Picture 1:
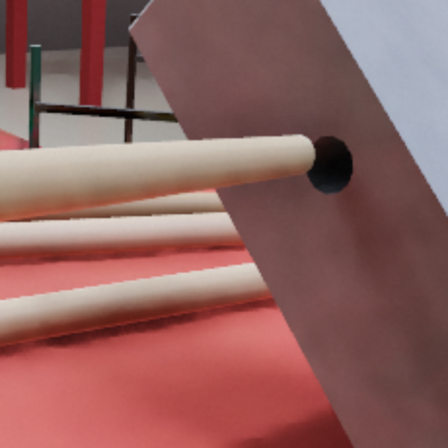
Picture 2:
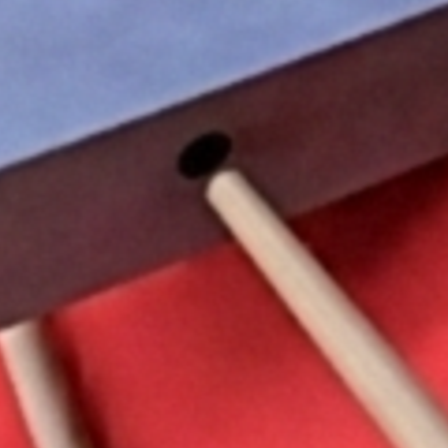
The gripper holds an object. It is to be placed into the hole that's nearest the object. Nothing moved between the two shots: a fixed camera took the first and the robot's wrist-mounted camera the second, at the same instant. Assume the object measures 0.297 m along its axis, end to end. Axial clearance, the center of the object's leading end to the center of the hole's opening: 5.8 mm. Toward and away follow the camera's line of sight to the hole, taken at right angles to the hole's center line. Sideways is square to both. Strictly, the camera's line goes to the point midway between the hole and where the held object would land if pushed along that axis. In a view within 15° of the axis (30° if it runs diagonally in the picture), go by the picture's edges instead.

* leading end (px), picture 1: (301,154)
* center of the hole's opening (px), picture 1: (328,165)
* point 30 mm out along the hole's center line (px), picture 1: (131,200)
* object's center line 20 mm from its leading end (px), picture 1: (180,167)
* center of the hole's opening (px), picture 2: (204,155)
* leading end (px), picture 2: (222,184)
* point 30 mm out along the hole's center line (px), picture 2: (348,358)
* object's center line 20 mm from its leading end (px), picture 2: (322,307)
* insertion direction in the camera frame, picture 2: [-0.43, -0.60, 0.67]
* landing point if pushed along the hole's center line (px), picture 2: (196,147)
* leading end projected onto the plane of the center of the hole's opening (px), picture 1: (335,149)
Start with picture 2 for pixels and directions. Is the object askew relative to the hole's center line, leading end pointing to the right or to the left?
left
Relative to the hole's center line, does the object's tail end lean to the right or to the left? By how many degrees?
right, 3°
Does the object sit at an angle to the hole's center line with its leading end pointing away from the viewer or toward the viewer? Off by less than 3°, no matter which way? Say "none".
away
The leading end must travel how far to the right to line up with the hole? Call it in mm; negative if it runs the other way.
0.2
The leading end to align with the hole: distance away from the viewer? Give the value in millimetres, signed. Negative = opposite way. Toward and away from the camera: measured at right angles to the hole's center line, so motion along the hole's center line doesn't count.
2.0
